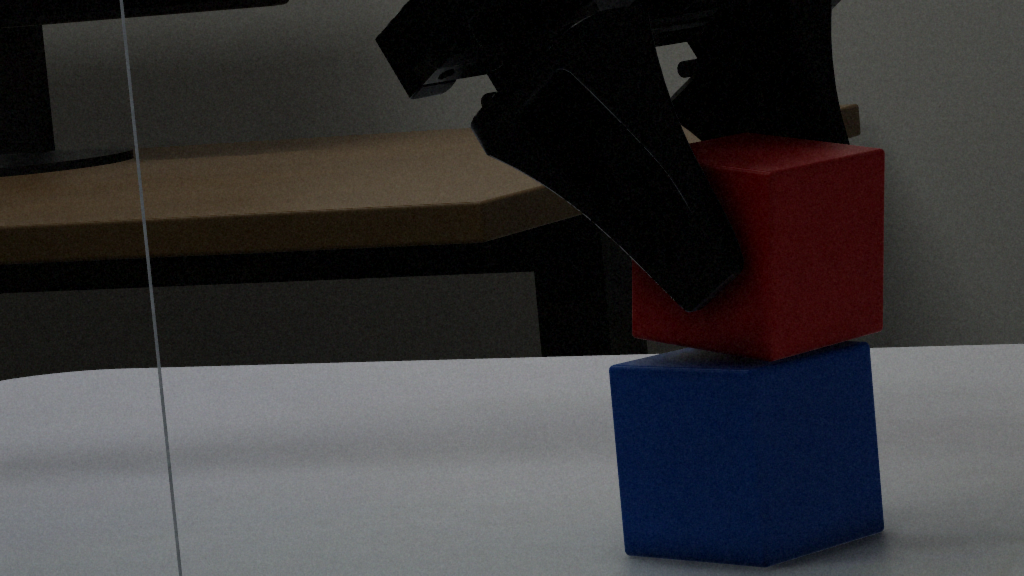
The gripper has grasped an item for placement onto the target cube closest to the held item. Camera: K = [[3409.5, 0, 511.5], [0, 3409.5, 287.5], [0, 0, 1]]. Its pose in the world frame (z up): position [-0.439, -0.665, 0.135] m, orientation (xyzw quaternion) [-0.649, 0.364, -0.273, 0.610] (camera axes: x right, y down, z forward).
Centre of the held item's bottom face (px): [757, 335]
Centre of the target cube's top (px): [738, 353]
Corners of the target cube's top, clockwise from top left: [605, 365], [728, 336], [872, 340], [749, 370]
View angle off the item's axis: 77.7°
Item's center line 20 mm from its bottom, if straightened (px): [751, 258]
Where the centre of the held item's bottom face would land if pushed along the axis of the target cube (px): [759, 348]

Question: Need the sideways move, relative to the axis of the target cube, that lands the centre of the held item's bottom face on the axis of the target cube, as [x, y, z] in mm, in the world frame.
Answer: [-7.6, 1.4, 0.0]

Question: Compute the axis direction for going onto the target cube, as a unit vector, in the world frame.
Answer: [0.00, 0.00, -1.00]

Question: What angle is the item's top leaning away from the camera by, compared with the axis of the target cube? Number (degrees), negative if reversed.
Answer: -5.0

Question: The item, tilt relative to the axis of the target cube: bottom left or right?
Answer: Left

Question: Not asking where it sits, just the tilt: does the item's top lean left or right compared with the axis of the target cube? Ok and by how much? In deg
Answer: 4.8° right

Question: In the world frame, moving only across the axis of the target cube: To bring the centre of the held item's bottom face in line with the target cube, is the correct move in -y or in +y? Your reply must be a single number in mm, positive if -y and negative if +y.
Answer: -1.4

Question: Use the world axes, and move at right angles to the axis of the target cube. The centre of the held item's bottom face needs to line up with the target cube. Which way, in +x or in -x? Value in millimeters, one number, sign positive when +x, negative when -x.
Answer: -7.6

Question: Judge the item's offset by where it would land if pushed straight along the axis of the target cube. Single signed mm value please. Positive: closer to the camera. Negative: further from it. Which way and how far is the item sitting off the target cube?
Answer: -5.7

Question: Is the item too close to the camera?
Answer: No.

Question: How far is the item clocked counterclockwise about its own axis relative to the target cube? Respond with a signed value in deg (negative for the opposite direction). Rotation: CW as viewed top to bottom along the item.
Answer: 1.8

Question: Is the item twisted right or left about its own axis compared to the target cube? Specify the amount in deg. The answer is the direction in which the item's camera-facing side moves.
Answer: 1.8° right

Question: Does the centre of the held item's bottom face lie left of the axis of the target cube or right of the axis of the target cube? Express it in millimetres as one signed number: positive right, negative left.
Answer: 5.3

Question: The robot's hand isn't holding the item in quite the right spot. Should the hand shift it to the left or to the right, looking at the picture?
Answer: It should shift it to the left.
